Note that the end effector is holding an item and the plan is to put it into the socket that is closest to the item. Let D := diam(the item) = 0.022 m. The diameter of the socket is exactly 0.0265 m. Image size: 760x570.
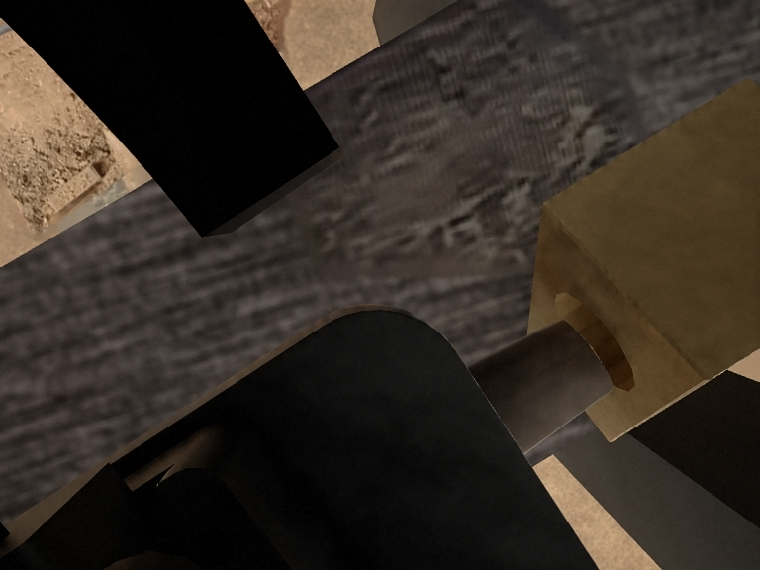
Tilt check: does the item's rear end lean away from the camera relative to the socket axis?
yes
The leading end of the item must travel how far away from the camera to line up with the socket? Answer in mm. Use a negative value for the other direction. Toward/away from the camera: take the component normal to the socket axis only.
7.5
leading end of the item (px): [593, 348]
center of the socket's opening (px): [591, 341]
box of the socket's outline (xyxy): [555, 293, 634, 391]
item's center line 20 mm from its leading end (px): [513, 397]
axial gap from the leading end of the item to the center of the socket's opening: 3.1 mm
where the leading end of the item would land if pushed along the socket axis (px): [605, 341]
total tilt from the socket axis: 6°
